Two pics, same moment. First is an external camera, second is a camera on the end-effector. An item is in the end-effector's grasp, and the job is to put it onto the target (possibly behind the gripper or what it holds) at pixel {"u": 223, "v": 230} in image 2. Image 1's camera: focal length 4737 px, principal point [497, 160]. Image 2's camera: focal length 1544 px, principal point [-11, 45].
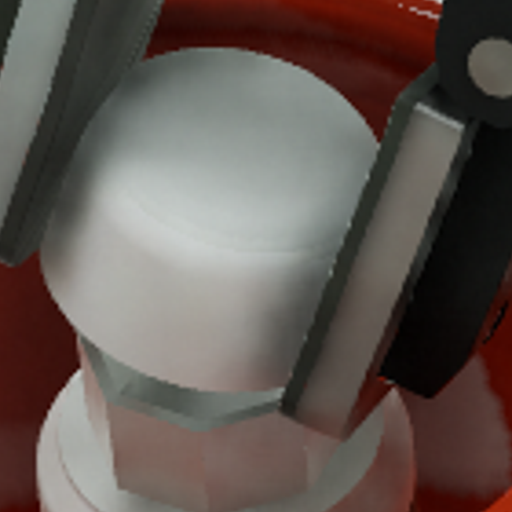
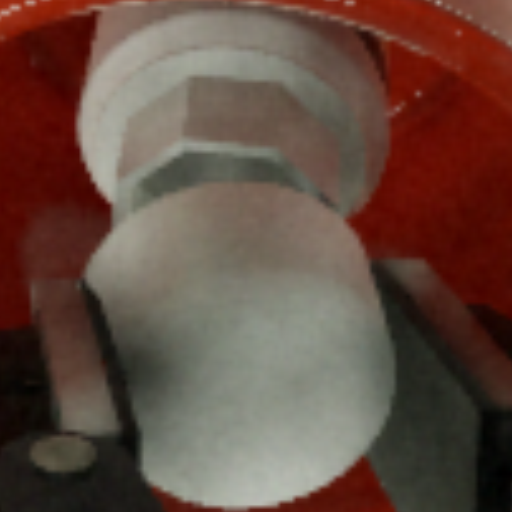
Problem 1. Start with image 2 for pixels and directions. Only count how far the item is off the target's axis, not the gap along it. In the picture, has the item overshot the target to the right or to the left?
It has overshot to the right.

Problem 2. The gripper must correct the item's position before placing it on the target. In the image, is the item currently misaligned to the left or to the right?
To the right

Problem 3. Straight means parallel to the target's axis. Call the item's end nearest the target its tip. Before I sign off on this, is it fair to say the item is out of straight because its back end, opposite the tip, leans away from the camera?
No

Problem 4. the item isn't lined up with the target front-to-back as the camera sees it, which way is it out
back, away from the camera

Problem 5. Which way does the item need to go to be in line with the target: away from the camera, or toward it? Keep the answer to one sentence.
It needs to go toward the camera.

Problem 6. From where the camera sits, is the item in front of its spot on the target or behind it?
behind

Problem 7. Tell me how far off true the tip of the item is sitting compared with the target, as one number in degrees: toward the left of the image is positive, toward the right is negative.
14.2°

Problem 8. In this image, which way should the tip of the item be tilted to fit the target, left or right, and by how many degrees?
Right, 14.2 degrees

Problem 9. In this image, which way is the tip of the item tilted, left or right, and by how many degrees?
Left, 14.2 degrees
